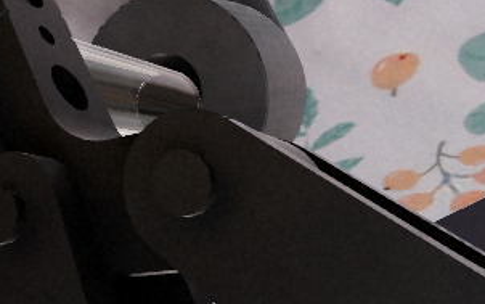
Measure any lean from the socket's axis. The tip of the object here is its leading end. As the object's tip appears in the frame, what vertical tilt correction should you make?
Tip tilted up

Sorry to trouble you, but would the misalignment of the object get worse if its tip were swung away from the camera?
Yes

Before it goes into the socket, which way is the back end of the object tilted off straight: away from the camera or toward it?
The back end is tilted 2° toward the camera.

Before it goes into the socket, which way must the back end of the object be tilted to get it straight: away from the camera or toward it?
The back end must be tilted 2° away from the camera.

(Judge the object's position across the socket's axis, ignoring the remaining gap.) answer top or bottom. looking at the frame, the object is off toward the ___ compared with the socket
bottom

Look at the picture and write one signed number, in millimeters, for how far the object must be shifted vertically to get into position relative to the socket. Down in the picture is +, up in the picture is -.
-4.3 mm

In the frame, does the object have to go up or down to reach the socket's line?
It has to go up in the frame.

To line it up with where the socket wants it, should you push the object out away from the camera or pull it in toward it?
Push out

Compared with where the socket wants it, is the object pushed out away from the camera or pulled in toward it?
Pulled in
